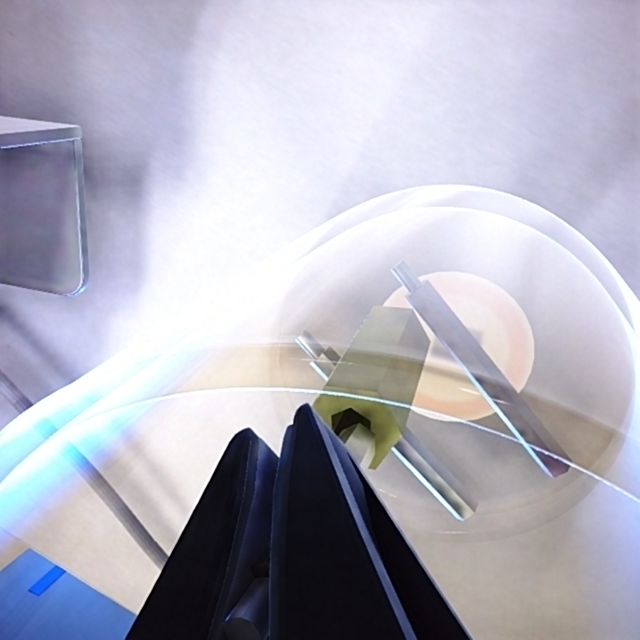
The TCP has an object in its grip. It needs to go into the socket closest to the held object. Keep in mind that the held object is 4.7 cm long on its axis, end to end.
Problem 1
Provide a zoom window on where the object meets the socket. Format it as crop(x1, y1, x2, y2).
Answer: crop(300, 360, 420, 480)
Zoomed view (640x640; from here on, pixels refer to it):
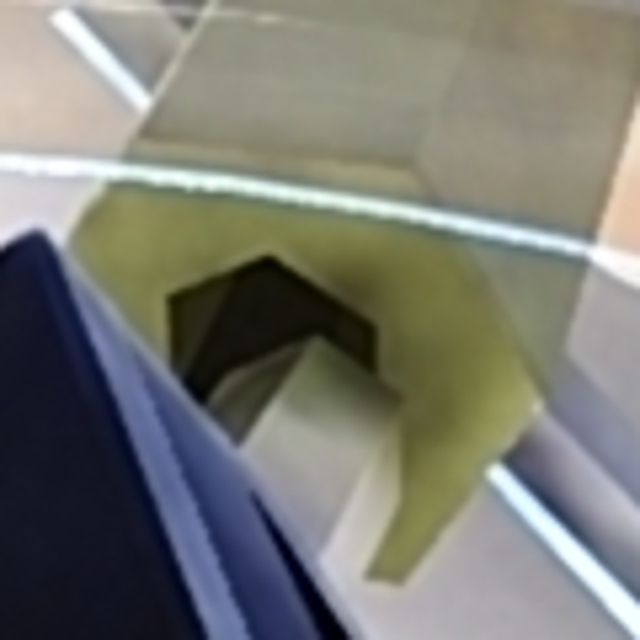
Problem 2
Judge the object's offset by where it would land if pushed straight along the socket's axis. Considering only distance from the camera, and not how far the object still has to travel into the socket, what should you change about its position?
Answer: Move it closer to the camera
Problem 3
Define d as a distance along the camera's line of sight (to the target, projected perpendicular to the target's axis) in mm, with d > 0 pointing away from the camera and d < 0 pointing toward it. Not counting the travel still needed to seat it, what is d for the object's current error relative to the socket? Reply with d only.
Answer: 1
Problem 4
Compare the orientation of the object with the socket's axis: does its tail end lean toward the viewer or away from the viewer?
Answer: Toward
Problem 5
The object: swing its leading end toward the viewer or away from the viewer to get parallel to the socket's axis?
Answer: Toward
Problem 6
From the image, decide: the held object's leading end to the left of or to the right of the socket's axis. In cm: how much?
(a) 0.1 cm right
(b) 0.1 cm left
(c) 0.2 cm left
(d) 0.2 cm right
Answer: d
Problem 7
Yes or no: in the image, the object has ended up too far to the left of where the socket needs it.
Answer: No
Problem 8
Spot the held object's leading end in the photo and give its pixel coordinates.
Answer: [313, 436]
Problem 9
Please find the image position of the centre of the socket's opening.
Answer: [271, 366]
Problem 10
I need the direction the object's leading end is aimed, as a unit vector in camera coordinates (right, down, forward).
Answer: [0.23, -0.09, 0.97]
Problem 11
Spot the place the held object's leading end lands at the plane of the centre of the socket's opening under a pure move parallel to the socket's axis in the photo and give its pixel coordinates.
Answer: [323, 412]
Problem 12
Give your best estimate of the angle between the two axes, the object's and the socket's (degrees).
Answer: 15.4°
